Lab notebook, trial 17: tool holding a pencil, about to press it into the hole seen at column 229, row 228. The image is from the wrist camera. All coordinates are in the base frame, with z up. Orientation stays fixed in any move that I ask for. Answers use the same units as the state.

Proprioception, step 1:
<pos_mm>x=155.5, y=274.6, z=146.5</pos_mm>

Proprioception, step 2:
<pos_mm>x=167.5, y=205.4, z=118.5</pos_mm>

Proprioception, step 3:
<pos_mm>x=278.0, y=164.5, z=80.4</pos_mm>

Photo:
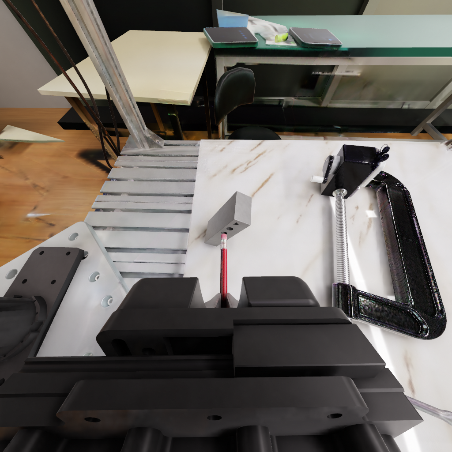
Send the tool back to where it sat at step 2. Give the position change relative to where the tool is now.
x=-110.5, y=40.9, z=38.1
